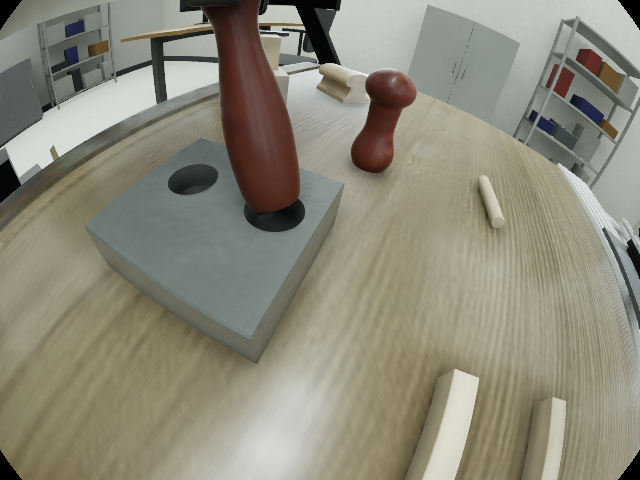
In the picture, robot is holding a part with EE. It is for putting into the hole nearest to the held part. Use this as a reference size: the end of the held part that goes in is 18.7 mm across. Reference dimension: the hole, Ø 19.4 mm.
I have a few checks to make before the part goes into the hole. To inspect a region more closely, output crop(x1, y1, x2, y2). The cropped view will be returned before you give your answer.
crop(100, 0, 490, 390)
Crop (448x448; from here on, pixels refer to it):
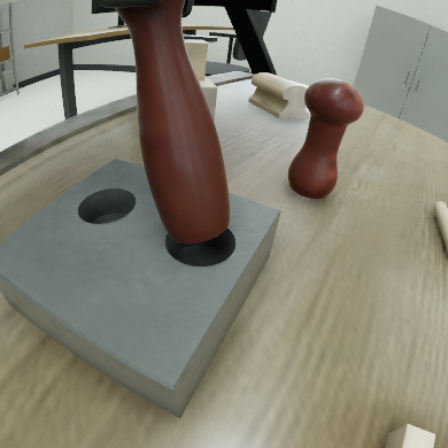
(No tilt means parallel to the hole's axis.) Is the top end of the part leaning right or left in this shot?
Left.
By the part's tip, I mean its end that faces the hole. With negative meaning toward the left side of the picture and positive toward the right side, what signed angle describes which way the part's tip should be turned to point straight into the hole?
-14.5°
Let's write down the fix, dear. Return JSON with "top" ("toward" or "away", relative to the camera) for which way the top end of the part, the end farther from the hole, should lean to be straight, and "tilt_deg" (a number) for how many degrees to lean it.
{"top": "toward", "tilt_deg": 11.1}
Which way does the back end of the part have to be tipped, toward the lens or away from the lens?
Toward the lens
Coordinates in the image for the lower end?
(199,228)
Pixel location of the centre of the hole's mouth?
(200,240)
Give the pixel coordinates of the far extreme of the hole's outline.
(201,218)
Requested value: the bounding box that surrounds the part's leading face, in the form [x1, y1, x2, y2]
[169, 213, 230, 245]
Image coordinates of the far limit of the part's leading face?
(201,214)
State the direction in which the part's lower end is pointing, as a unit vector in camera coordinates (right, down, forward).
[0.12, 0.78, 0.62]
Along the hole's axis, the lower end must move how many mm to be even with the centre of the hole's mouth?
4.1 mm
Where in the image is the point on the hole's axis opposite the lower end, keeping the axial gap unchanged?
(201,229)
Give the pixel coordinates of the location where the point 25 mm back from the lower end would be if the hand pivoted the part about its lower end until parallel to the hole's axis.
(204,140)
